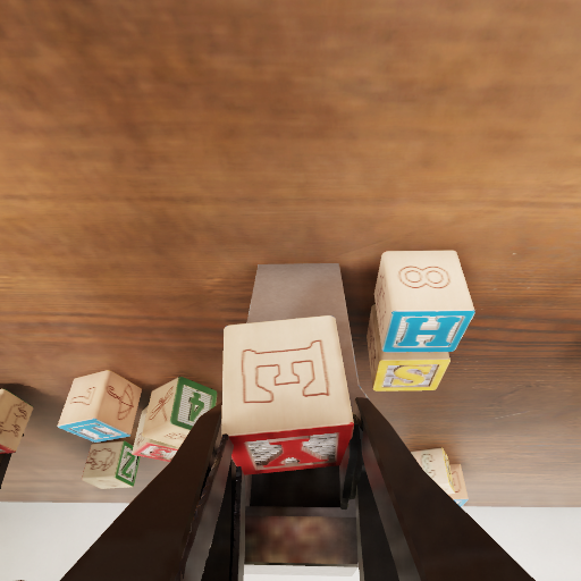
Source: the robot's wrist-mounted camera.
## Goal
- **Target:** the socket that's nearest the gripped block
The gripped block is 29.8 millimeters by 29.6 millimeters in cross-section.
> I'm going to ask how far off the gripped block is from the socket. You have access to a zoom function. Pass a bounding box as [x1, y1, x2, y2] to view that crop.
[180, 360, 400, 580]
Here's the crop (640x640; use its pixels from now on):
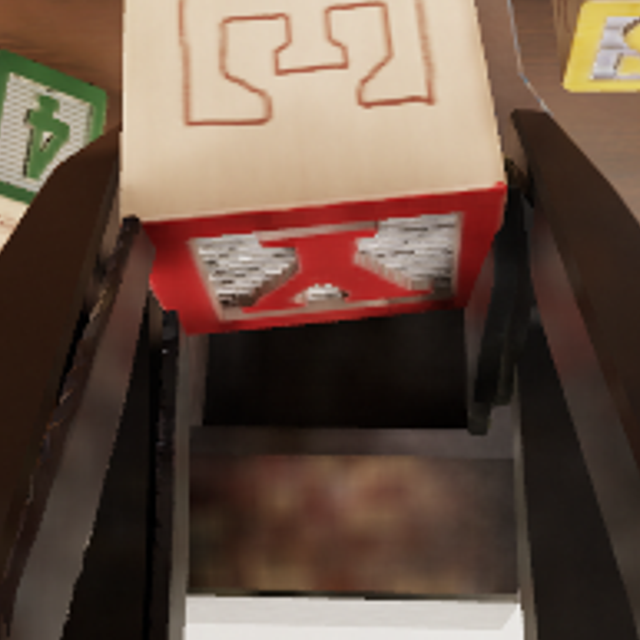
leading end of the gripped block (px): (320, 169)
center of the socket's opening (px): (335, 266)
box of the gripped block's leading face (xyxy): [173, 24, 490, 338]
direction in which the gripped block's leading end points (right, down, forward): [0.06, 0.62, 0.78]
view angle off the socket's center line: 17.7 degrees
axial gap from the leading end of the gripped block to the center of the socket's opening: 10 mm
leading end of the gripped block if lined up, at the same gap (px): (331, 233)
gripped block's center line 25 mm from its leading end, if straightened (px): (305, 57)
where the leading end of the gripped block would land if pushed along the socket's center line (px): (325, 205)
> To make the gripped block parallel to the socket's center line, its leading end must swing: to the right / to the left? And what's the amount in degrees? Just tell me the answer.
left, 0.3 degrees
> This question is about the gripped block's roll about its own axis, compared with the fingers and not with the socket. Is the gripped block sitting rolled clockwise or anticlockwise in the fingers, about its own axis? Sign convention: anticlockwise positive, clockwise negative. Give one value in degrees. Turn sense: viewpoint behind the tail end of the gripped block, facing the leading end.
5.7
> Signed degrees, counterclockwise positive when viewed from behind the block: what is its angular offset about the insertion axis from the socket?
+6.0
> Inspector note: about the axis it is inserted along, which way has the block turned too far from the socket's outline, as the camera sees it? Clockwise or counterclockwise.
counterclockwise
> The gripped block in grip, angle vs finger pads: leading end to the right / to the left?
right
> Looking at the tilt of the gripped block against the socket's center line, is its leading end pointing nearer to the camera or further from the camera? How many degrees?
nearer, 0.4 degrees
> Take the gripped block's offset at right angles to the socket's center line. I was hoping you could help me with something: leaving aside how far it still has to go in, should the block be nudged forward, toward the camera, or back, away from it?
forward
